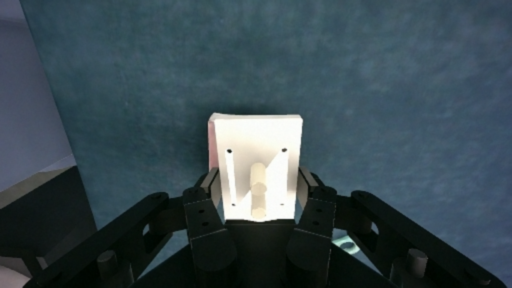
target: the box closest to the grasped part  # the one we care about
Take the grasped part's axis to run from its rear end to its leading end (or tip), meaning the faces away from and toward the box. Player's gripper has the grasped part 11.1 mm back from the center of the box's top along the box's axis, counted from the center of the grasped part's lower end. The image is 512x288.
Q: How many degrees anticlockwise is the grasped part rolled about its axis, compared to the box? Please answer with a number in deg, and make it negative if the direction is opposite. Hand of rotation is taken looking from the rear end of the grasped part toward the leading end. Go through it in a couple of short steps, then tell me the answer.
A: Across its leading end, its midline runs from [222, 174] to [294, 173]
Matched to the box, that would run from [222, 171] to [294, 176]
So it's rolled about 6° anticlockwise
So: 6

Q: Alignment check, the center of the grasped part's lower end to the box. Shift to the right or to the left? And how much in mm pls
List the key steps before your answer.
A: Leading end at [258, 173], box at [238, 164]
Gap along the axis ≈ 11.1 mm
Pushed straight on, it lands at [258, 166]
Its miss has a component of 20.0 px to the right
Scale that way ≈ 1.15 px/mm
Offset = 20.0 / 1.15 = 17.4 mm
So: Left, 17.4 mm
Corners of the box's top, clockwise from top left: [207, 120], [274, 126], [264, 199], [209, 195]
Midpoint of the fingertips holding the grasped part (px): [258, 179]
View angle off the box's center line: 31°
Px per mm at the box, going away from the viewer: 1.0
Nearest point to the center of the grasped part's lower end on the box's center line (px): [237, 171]
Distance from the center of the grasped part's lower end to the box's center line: 17.4 mm
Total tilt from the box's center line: 1°
